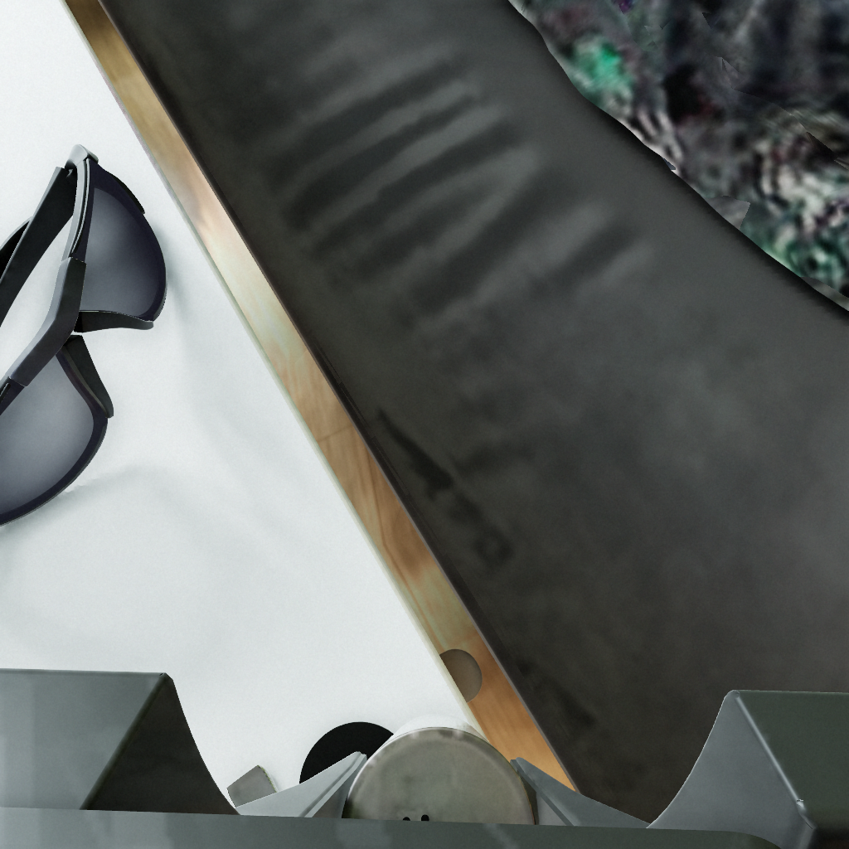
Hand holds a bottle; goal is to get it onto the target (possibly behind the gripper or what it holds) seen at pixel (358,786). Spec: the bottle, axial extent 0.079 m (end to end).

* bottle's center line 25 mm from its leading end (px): (437, 790)
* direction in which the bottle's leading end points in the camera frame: [0.02, 0.37, 0.93]
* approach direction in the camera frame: [0.03, 0.30, 0.95]

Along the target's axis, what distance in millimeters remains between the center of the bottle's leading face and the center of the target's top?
Can't tell exactly from nearly end-on: roughly 0 to 20 mm. A side view would help.
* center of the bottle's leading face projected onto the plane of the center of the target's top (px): (437, 775)
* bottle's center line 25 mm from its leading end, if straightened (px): (435, 799)
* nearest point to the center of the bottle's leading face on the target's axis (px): (356, 789)

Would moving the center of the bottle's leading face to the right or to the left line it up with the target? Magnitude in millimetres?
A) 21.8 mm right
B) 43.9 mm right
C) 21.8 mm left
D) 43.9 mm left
C

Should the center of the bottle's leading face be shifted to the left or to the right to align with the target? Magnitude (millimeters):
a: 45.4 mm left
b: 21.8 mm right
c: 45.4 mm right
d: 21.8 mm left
d

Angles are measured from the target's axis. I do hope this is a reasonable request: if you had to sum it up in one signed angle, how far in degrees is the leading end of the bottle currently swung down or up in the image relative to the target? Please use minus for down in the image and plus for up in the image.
-4°

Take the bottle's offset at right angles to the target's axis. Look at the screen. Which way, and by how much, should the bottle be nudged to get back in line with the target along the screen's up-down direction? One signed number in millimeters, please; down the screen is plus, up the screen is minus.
+2.8 mm

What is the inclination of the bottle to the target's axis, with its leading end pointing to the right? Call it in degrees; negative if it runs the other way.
-1
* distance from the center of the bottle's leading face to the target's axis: 22.0 mm
